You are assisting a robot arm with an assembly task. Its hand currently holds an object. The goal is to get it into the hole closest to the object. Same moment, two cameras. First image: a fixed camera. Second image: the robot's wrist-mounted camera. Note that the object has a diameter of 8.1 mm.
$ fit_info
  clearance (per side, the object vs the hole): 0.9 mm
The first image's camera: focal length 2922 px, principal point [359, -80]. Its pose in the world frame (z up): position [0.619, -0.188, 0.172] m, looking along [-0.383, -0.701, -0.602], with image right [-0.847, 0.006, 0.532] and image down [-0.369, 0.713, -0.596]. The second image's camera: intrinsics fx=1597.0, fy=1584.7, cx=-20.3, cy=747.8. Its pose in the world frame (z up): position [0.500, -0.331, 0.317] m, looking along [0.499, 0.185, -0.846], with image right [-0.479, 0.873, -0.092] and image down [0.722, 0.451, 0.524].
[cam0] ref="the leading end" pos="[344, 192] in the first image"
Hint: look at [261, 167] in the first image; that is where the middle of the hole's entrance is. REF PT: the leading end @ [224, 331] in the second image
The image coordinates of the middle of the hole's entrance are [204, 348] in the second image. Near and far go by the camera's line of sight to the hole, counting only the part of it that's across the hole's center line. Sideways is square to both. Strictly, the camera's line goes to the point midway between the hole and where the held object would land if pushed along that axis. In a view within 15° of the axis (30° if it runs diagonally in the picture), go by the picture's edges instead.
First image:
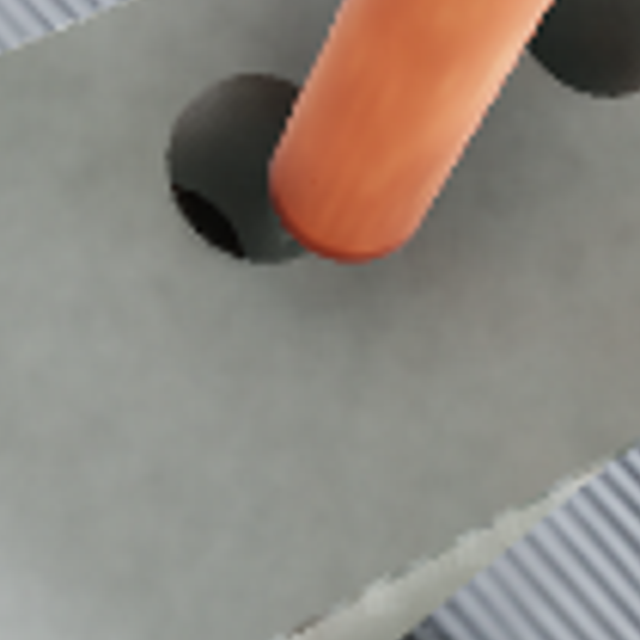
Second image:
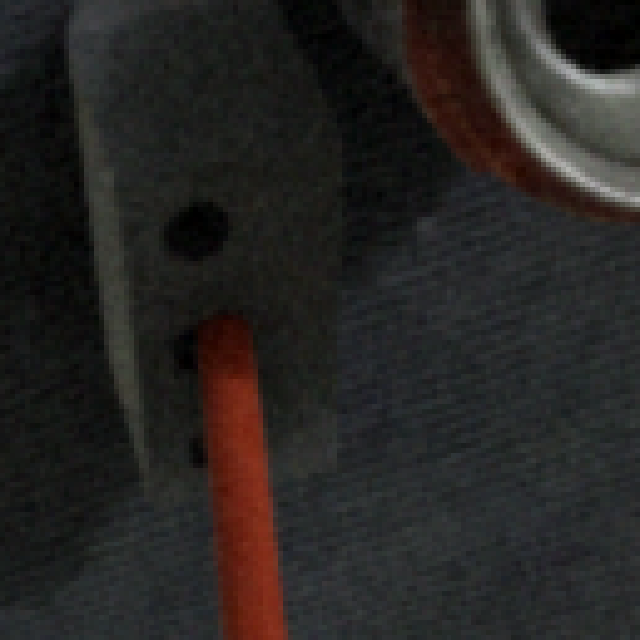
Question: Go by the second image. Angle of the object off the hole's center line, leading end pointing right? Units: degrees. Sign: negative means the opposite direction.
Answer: +9
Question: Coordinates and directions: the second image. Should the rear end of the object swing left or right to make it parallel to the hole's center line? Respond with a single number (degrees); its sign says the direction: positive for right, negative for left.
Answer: +9
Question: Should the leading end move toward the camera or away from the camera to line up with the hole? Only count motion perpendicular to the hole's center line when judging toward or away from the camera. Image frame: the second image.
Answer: away
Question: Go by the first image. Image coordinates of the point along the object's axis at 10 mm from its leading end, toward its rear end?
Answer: [389, 105]
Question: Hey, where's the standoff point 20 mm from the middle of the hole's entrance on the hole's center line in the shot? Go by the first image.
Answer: [386, 40]
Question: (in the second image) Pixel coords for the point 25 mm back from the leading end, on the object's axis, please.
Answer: [235, 447]
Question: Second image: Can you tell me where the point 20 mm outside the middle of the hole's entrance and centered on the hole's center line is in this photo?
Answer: [234, 435]
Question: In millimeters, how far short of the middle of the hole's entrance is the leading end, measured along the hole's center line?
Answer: 0.7 mm
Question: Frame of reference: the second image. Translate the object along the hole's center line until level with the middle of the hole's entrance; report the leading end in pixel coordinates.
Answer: [223, 328]
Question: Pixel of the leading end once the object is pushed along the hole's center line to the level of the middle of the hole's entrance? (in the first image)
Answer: [339, 196]
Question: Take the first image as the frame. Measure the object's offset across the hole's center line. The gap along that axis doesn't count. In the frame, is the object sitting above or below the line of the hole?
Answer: Below
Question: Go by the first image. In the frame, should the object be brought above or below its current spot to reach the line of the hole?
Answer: Above
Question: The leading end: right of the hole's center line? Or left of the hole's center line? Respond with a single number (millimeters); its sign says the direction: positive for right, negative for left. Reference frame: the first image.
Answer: +4.2
